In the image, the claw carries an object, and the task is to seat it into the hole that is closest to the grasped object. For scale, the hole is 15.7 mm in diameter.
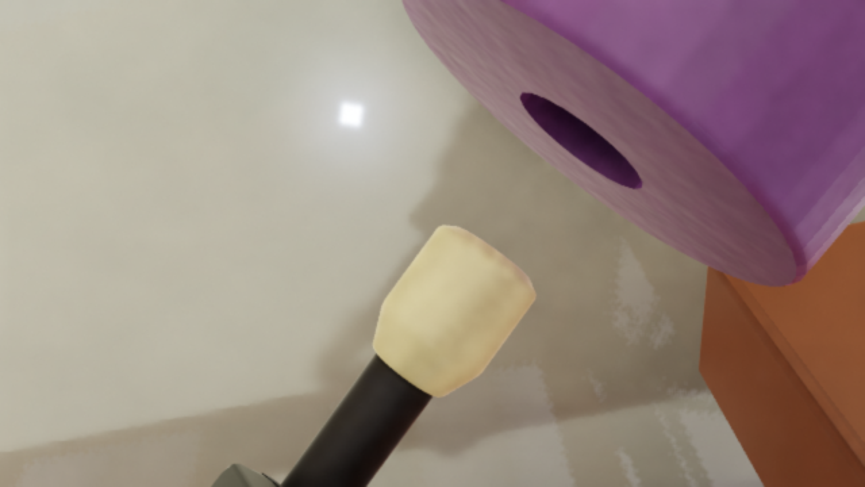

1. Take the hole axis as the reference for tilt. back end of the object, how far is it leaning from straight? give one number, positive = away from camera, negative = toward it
-5°
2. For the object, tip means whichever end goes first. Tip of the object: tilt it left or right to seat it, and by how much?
Right by 3°
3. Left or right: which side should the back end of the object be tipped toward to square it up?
Left
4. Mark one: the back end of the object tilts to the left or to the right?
right
